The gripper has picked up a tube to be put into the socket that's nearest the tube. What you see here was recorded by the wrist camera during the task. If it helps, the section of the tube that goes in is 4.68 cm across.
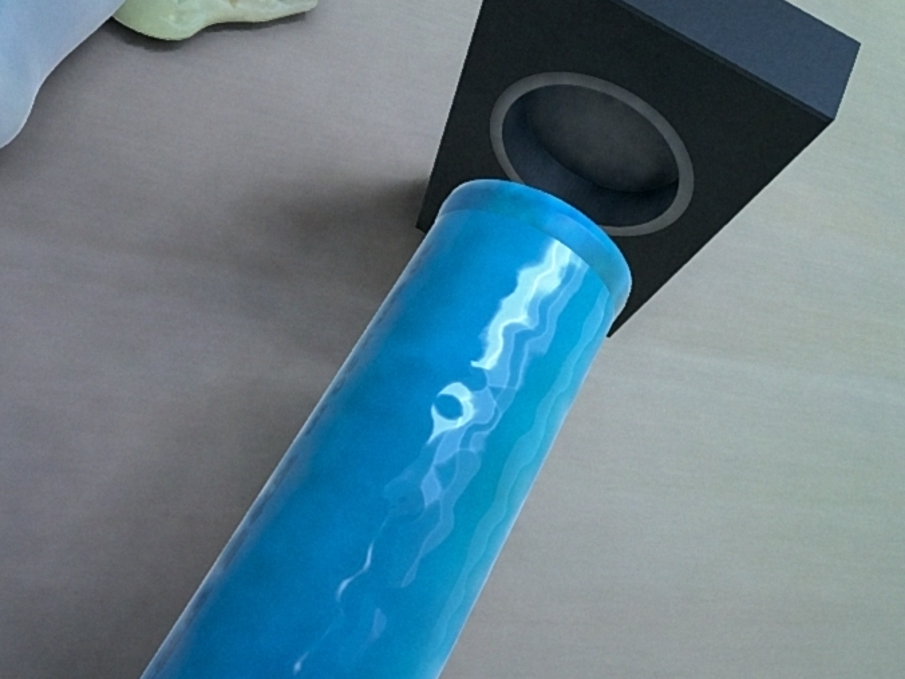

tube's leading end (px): (538, 245)
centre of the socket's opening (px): (586, 161)
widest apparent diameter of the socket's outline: 189 px
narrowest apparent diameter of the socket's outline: 126 px
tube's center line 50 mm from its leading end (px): (431, 434)
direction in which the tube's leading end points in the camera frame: [0.46, -0.79, 0.40]
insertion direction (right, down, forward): [0.45, -0.77, 0.46]
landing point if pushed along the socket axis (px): (594, 143)
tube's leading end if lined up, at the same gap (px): (531, 261)
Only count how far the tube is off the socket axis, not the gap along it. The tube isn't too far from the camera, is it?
No, it isn't.
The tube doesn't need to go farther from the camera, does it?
Yes, it does.
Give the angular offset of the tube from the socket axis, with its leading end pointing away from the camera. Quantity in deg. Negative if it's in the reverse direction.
-4
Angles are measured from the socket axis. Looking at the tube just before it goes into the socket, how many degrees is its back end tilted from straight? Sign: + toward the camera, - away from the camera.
-4°
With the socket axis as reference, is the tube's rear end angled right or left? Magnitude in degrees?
0 degrees
